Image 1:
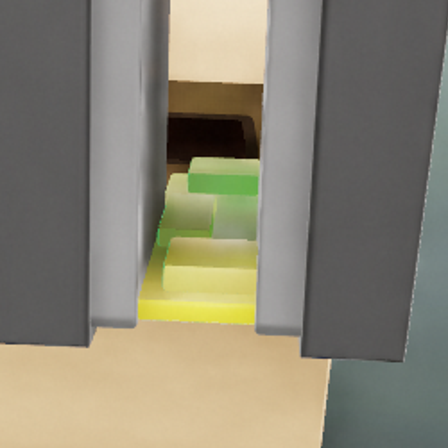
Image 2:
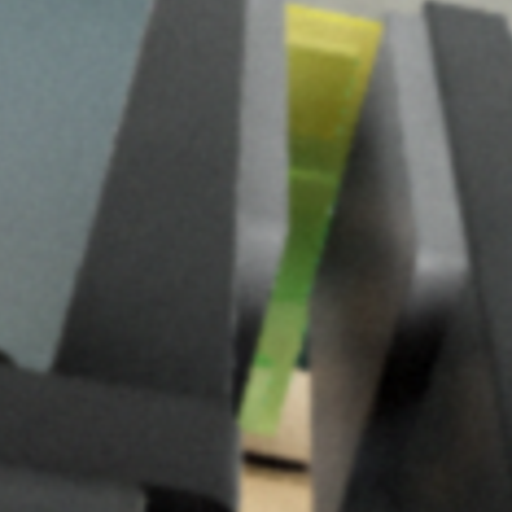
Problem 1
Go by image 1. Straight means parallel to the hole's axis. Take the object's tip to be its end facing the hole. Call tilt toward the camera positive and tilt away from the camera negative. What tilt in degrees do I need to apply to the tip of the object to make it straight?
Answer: +25.1°
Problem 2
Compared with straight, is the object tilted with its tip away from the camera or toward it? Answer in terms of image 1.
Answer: It's tilted with its tip away from the camera.
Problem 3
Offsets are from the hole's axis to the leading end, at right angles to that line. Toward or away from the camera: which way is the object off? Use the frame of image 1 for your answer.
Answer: Away from the camera
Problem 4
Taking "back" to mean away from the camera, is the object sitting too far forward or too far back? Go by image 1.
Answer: too far back
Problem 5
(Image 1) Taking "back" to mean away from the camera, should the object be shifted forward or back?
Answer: forward
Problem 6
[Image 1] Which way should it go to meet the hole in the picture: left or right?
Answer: Left
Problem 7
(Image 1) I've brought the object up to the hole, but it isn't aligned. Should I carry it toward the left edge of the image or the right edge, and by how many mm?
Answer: The left edge, 3 mm
